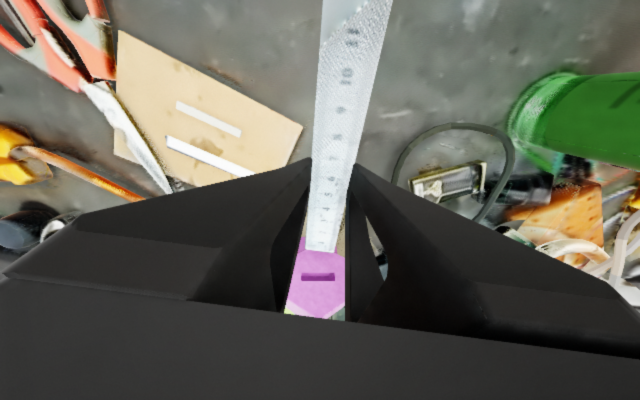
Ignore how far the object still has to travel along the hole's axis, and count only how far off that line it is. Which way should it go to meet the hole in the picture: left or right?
Right
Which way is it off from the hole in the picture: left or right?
Left
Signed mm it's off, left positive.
3 mm
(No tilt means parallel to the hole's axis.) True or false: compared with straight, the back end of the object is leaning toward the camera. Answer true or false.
false
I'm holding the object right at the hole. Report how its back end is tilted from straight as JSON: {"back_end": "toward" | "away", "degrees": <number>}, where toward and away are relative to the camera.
{"back_end": "away", "degrees": 9}
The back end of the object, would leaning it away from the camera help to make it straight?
No
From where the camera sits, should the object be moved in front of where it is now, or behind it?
in front
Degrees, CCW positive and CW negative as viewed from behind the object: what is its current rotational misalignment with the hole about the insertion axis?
-7°
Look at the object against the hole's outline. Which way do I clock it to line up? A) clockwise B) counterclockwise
B
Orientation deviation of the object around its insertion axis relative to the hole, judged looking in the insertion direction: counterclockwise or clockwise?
clockwise
